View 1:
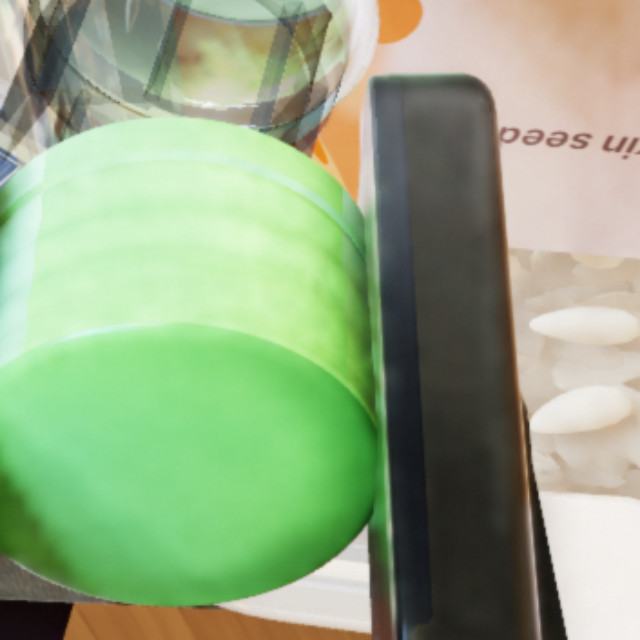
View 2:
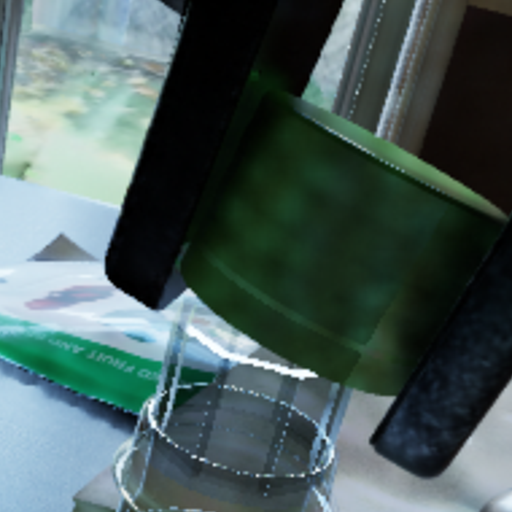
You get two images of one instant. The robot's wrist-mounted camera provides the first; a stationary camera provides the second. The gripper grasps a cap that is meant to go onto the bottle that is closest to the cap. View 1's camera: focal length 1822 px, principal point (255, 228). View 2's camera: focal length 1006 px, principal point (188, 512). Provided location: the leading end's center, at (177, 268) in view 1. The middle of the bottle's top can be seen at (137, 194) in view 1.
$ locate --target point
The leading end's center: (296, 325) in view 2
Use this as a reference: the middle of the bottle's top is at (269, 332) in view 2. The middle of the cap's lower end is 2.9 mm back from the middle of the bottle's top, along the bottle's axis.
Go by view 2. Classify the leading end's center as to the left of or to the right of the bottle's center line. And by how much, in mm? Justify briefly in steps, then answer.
Leading end at (296, 325), bottle at (269, 332)
Gap along the axis ≈ 2.9 mm
Pushed straight on, it lands at (288, 352)
Its miss has a component of 23.7 px right
Scale that way ≈ 9.93 px/mm
Offset = 23.7 / 9.93 = 2.4 mm
=> right, 2.4 mm
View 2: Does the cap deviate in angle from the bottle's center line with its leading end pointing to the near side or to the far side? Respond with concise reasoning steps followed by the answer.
If it were straight, the cap would be seen about 71° from end-on
It's seen about 76° from end-on
Its tail end leans 76 - 71 = 5° to the far side, so its leading end points to the near side
=> near side
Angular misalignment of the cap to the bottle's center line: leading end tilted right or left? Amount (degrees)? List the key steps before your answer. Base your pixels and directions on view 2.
Leading end at (296, 325)
10 mm back along its center line: (348, 231)
If it were straight, that would be at (325, 224)
The difference has a component of 23.3 px right
At about 10.79 px/mm, that's 23.3 / 10.79 = 2.2 mm
Its tail end leans asin(2.2 / 10) = 13° that way, so its leading end points left
=> left, 13°
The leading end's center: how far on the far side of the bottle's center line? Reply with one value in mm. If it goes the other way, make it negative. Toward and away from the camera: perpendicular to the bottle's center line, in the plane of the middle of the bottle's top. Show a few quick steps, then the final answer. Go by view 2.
View 2: leading end at (296, 325), bottle at (269, 332)
View 1: leading end at (177, 268), bottle at (137, 194)
Let g be the gap along the axis, d the offset away from view 2's camera, and s the offset to the right in view 2
s ≈ 2.4 mm
In view 2 it looks 1.4 mm out along the axis: 0.94 g + 0.34 d = 1.4
In view 1 it looks 3.7 mm out along the axis: 0.77 g - 0.57 d - 0.29 s = 3.7
Solving: g = 2.9 mm, d = -3.8 mm
=> -3.8
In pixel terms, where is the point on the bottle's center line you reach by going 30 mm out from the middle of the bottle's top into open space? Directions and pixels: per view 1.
(5, 601)
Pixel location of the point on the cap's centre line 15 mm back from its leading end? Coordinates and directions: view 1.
(168, 445)
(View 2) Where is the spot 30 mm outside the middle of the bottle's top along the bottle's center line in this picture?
(358, 15)
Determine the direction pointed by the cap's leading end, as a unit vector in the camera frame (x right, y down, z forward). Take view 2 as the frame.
[-0.43, 0.79, 0.44]
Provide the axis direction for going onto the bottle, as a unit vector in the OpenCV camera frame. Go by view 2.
[-0.22, 0.83, 0.51]
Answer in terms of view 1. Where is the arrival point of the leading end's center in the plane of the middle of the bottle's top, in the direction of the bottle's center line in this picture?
(187, 234)
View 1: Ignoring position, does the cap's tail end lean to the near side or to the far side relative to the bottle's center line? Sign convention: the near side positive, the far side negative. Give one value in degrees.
10
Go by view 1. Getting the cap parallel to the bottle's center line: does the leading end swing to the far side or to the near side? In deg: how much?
near side, 10°
